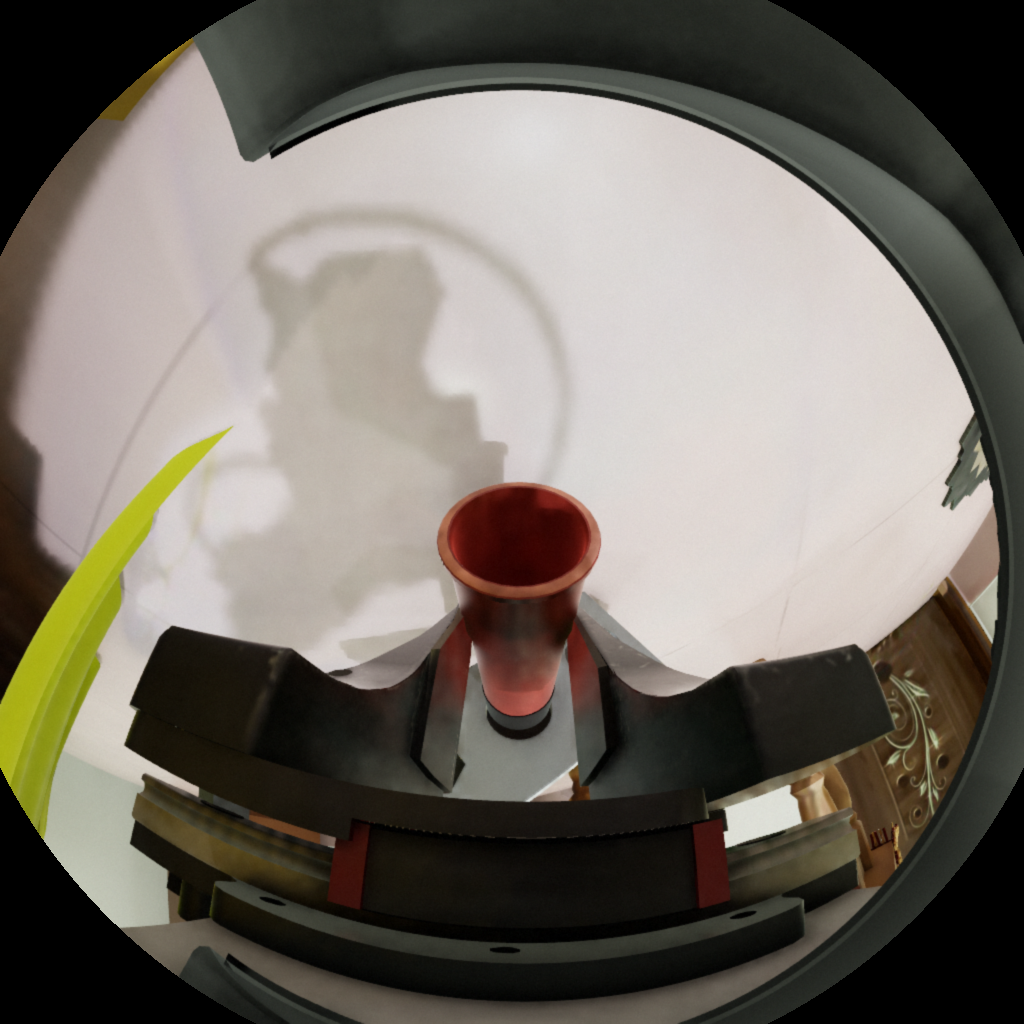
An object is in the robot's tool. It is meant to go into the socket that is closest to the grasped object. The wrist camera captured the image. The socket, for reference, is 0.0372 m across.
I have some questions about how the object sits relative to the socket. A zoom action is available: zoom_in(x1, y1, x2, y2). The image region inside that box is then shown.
zoom_in(430, 580, 650, 800)
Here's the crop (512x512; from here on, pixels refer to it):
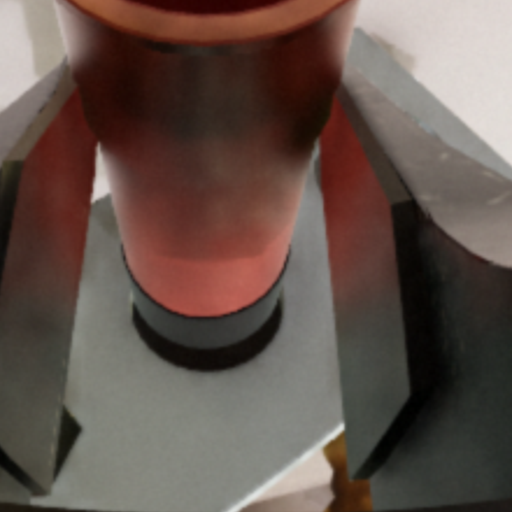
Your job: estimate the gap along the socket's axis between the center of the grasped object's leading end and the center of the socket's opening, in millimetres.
10
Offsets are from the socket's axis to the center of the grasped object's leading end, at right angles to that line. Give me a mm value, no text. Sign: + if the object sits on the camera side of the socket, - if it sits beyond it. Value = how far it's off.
-2
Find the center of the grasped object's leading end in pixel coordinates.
(205, 279)
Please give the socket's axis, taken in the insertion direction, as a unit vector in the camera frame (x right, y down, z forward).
[0.00, 0.74, 0.68]
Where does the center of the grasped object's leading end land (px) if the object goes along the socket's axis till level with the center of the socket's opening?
(205, 293)
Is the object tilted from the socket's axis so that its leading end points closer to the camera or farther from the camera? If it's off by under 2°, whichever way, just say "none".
none
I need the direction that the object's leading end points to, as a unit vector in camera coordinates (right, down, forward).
[0.01, 0.75, 0.66]
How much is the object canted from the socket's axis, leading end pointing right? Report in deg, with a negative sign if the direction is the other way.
+1
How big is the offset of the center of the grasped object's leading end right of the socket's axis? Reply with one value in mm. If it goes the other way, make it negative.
-1
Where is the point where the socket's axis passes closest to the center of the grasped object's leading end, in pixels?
(207, 286)
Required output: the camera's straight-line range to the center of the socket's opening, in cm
23.0 cm
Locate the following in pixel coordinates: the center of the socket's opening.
(207, 299)
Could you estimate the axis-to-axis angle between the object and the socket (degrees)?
1
